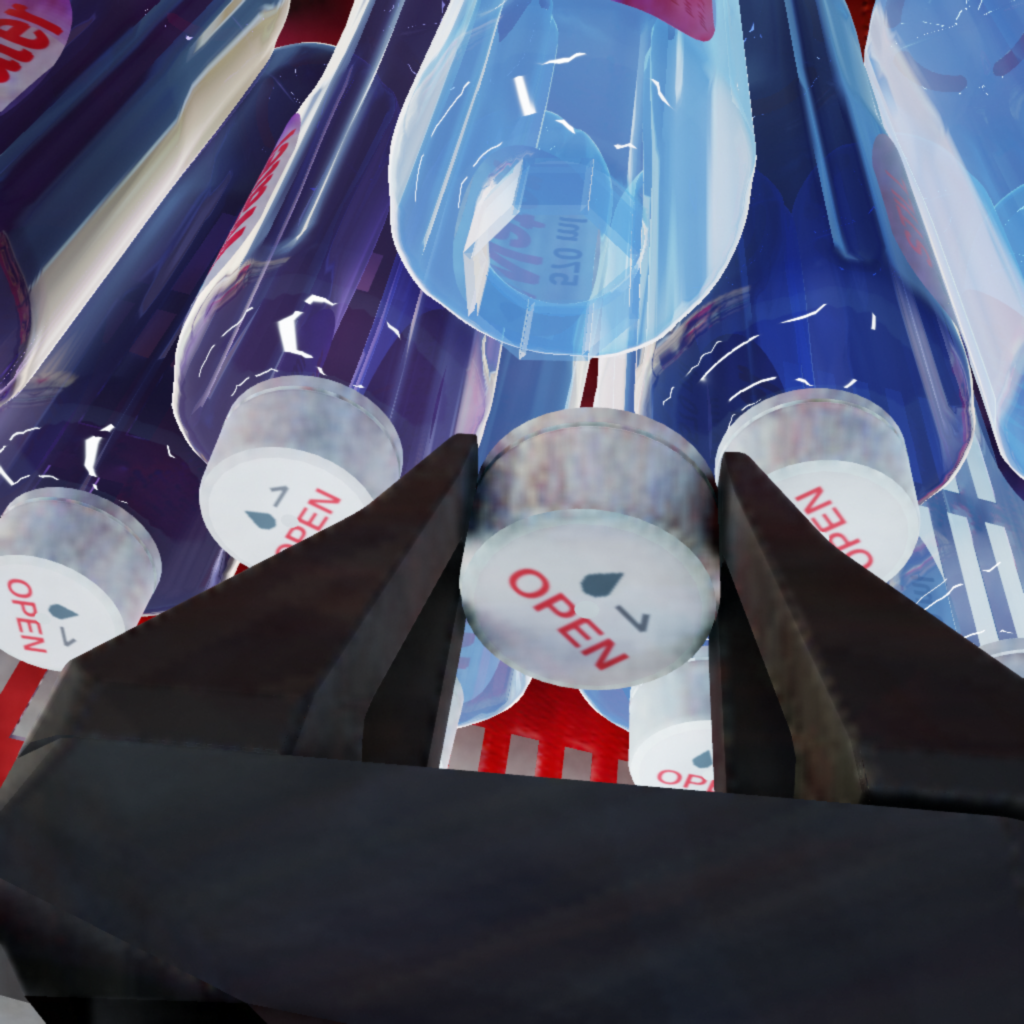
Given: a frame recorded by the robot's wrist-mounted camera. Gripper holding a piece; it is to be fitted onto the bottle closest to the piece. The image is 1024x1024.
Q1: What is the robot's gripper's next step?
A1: Shift the piece 9.5 mm to the left and 14.9 mm nearer to the camera. Then slide it straight on.

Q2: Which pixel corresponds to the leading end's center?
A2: [595, 504]

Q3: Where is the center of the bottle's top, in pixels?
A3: [551, 286]

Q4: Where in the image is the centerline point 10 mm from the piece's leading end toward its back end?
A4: [591, 555]

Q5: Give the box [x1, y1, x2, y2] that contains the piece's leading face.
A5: [475, 405, 718, 591]

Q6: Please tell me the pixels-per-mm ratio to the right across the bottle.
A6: 7.0

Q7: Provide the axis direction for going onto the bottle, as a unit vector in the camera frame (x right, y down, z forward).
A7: [0.10, -0.64, 0.76]

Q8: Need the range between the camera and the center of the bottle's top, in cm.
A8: 17.5 cm

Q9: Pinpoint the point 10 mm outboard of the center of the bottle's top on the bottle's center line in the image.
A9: [546, 323]

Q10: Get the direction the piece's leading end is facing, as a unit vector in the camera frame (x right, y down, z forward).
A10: [0.11, -0.65, 0.75]

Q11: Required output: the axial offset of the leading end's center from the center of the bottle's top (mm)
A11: 29.4

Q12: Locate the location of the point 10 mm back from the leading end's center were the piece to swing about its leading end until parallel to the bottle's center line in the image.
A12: [591, 554]

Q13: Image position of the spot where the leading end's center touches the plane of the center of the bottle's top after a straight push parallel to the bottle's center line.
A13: [605, 380]
